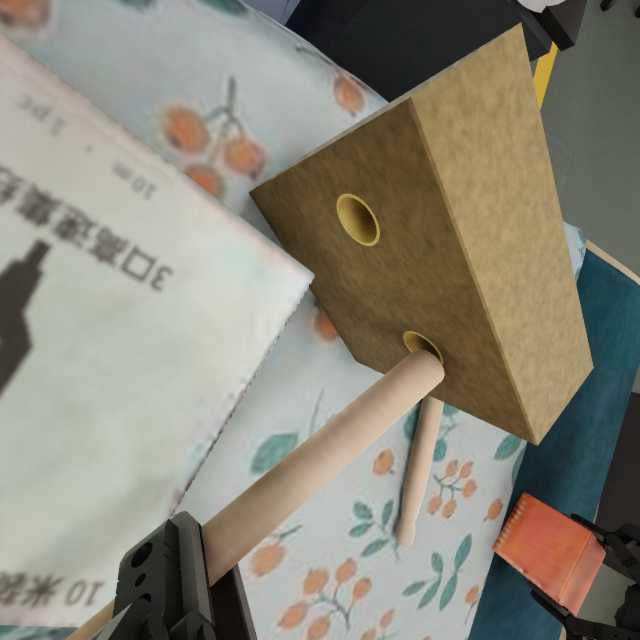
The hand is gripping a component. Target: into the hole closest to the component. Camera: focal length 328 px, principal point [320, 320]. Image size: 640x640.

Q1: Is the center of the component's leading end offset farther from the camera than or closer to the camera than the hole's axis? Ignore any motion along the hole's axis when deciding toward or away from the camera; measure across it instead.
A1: closer
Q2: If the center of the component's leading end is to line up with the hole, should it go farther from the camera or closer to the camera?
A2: farther
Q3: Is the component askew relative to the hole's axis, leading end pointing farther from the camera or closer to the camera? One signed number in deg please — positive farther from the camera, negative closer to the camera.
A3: 1
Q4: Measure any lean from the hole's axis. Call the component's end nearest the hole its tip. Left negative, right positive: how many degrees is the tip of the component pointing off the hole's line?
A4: 6°
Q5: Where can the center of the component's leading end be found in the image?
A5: [433, 360]
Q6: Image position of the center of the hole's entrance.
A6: [422, 349]
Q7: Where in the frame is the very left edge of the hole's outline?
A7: [406, 335]
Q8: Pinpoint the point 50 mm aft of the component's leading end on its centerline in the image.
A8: [342, 438]
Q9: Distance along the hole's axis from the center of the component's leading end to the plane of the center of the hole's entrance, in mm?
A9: 2.1 mm
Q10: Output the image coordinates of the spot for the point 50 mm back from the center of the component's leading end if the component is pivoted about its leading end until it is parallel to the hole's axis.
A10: [350, 449]
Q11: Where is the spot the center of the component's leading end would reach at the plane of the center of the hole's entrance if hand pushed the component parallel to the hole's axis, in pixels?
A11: [436, 357]
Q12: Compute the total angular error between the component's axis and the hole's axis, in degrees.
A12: 6°
